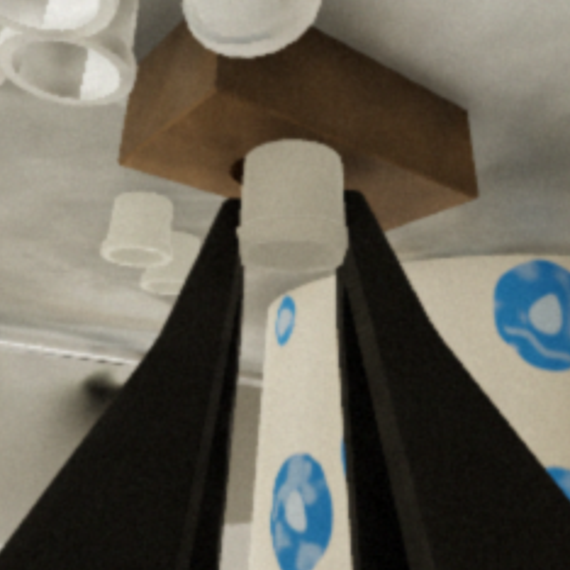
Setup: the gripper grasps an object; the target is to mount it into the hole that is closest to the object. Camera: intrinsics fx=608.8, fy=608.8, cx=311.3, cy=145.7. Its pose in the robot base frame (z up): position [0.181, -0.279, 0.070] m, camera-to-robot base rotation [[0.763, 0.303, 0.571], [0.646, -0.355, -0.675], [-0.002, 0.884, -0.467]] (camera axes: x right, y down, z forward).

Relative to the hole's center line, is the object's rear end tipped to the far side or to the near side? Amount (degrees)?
0°
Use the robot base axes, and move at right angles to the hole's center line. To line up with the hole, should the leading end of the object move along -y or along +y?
-y
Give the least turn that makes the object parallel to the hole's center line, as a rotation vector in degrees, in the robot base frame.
[0, 0, 0]
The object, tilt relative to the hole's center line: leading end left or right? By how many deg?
left, 1°
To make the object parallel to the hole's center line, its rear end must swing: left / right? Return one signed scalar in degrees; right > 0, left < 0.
-1
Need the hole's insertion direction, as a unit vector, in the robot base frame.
[0.00, 0.00, -1.00]
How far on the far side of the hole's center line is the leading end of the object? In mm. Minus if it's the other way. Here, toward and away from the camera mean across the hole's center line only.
-9
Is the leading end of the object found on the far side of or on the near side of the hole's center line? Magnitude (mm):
near side, 9 mm
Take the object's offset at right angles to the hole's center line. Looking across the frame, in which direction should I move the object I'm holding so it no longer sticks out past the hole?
To the left.
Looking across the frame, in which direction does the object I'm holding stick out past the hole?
To the right.
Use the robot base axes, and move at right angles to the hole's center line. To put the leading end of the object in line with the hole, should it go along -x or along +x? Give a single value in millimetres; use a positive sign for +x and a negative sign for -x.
3
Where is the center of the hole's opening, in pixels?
[278, 173]
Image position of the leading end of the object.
[293, 161]
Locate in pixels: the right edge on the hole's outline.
[327, 174]
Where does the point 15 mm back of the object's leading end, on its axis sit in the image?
[292, 244]
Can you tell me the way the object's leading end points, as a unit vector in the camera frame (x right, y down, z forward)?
[-0.01, -0.88, 0.47]
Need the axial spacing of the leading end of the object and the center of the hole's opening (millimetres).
2 mm
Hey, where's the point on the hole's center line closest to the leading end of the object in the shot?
[278, 182]
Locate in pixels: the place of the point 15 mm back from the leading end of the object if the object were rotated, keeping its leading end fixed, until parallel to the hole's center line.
[291, 244]
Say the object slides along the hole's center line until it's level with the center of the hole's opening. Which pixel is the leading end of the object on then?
[293, 152]
